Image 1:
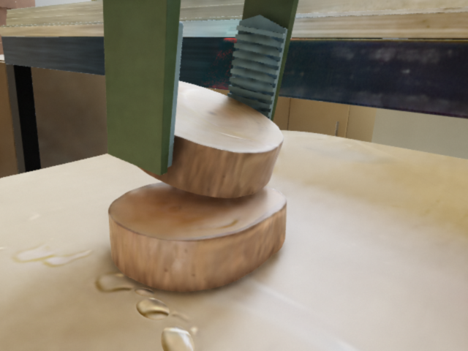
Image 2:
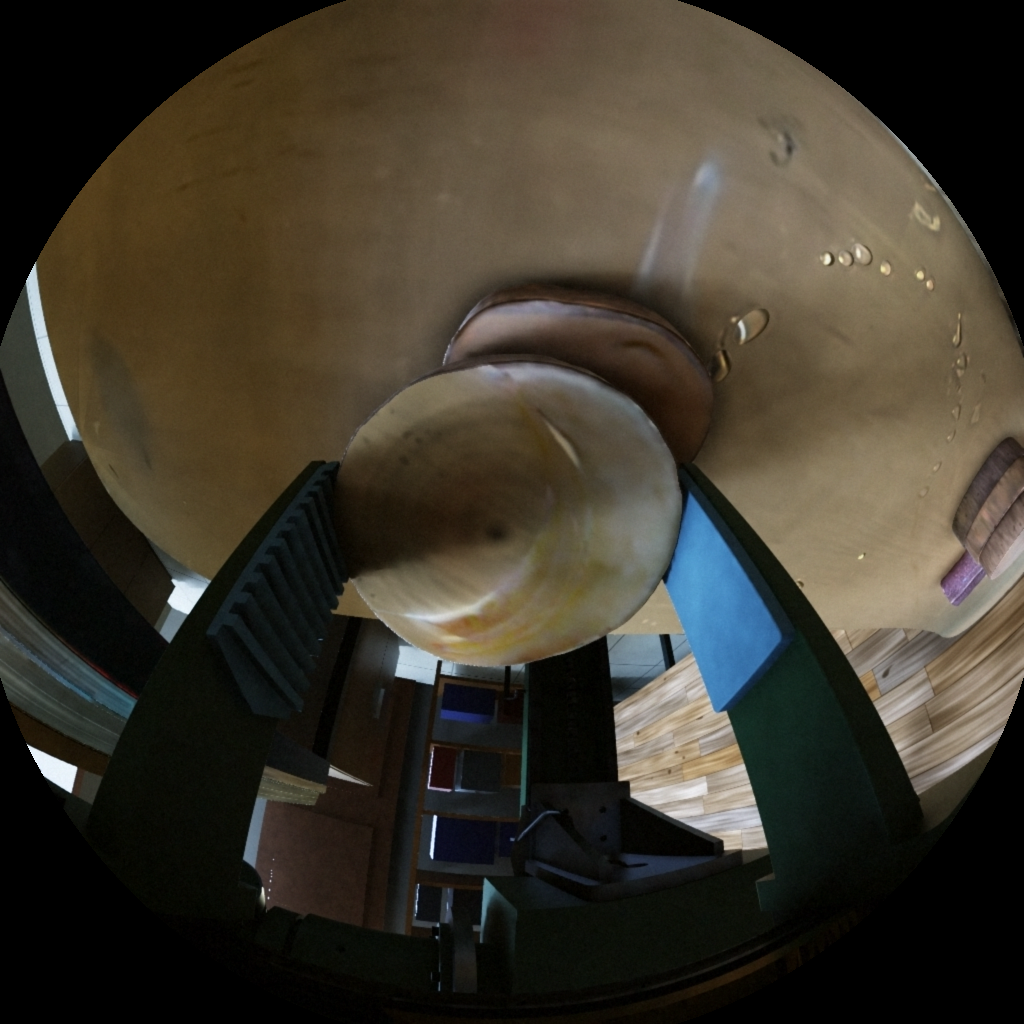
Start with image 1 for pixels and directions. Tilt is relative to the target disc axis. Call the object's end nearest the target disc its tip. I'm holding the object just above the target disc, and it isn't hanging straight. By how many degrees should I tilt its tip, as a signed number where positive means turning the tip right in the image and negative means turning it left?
15°
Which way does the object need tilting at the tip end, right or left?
Right
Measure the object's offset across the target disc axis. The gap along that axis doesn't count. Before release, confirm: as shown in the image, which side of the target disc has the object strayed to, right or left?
Left
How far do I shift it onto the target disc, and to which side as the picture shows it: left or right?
4.8 mm to the right
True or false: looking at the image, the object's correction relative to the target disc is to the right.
True
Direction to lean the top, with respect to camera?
Away from the camera.
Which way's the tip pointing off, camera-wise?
Away from the camera.
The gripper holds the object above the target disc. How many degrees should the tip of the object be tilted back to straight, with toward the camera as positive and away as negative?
+11°
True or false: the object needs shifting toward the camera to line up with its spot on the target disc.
True
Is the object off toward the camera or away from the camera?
away from the camera
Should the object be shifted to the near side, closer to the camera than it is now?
Yes
